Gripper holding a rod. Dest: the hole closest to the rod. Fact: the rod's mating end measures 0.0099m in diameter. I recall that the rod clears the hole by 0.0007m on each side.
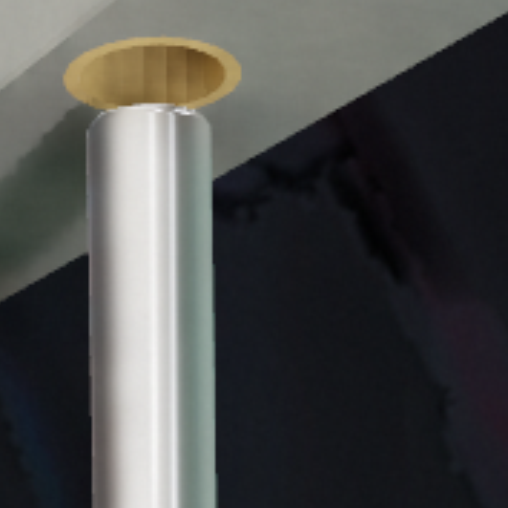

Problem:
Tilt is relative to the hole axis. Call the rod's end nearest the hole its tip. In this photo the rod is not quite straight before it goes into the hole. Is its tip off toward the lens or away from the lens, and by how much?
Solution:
Toward the lens, 7°

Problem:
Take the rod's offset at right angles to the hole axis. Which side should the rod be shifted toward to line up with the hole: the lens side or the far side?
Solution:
the lens side
